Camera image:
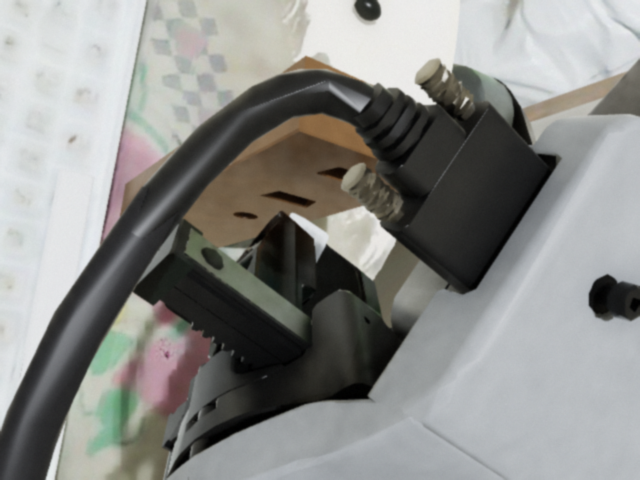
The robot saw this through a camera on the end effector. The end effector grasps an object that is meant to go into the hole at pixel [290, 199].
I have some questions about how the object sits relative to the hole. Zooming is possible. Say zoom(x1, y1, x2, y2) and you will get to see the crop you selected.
zoom(250, 110, 470, 330)
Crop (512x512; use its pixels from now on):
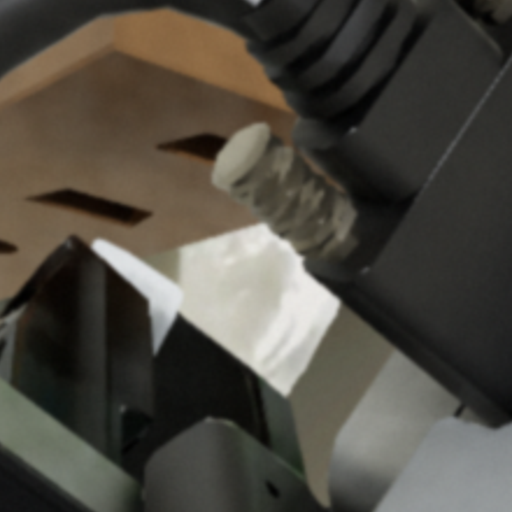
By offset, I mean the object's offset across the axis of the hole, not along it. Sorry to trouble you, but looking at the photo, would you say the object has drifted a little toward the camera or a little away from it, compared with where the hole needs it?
toward
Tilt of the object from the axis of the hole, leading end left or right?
right
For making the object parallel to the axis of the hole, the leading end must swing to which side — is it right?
no
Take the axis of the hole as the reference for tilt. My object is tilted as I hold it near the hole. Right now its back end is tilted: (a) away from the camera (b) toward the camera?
b
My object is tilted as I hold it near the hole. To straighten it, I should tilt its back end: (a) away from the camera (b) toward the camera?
a
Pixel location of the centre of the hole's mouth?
(94, 207)
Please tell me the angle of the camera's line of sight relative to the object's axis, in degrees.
74 degrees
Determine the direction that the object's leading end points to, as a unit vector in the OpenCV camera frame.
[0.41, -0.87, 0.26]
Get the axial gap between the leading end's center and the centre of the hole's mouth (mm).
11.1 mm
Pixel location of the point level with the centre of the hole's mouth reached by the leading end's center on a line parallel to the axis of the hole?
(154, 192)
